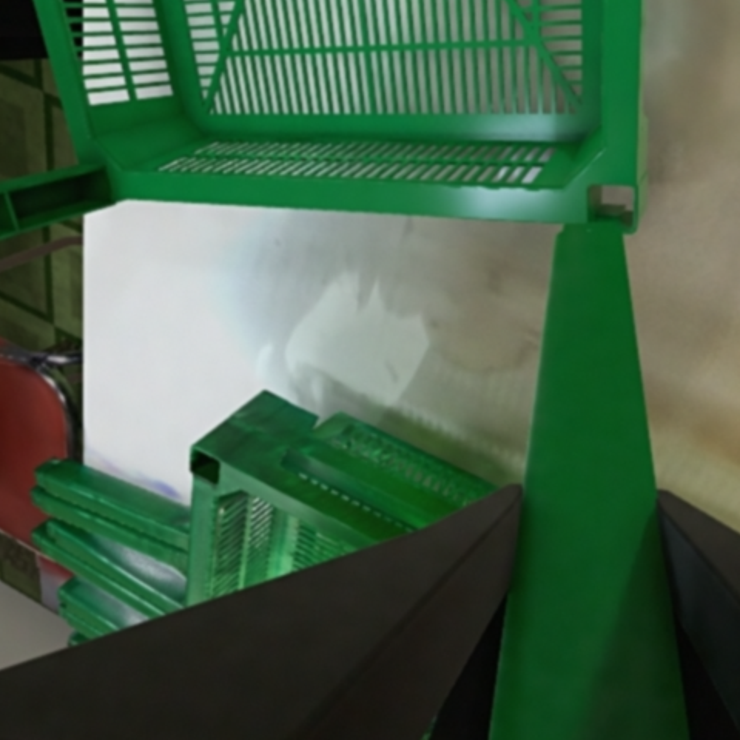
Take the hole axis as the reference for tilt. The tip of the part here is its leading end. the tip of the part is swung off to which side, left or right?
left
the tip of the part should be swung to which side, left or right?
right
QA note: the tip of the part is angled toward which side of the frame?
Left
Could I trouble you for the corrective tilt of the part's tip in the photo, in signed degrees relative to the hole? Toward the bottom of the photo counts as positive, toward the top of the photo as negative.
+3°
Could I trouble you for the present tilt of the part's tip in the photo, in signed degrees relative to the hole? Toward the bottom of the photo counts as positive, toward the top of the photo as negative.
-3°
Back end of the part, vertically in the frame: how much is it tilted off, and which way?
3°, down
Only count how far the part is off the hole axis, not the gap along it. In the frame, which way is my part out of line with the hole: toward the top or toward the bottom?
bottom
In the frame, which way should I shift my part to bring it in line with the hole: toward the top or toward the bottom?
top
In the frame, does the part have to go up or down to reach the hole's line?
It has to go up in the frame.
